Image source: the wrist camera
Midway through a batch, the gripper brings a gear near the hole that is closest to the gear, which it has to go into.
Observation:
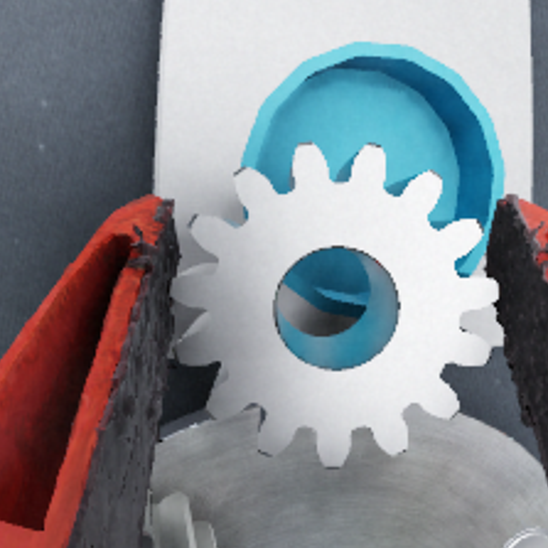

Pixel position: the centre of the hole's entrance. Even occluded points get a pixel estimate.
(381, 180)
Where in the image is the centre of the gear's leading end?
(322, 290)
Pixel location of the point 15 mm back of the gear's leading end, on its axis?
(330, 300)
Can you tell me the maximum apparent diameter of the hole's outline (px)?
250
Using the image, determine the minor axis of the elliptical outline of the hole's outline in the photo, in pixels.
235
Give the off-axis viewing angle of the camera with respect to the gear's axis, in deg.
7
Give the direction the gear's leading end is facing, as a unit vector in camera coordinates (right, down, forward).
[-0.04, 0.15, 0.99]
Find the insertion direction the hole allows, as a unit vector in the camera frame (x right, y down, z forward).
[-0.22, 0.10, 0.97]
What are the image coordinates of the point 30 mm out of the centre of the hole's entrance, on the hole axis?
(452, 179)
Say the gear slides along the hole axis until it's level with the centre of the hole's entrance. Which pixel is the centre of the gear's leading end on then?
(308, 281)
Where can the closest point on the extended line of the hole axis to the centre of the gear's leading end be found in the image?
(401, 180)
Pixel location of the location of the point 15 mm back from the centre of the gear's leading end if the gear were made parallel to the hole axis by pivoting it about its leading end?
(349, 305)
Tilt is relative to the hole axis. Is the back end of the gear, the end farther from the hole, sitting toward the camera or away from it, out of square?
Toward the camera
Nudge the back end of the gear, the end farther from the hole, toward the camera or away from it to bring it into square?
Away from it
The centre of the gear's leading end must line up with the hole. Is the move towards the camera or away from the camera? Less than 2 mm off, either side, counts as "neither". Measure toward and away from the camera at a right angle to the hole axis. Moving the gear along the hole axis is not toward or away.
Away
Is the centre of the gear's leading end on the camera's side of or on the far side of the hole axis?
Camera's side
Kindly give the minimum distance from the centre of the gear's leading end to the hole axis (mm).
22.0
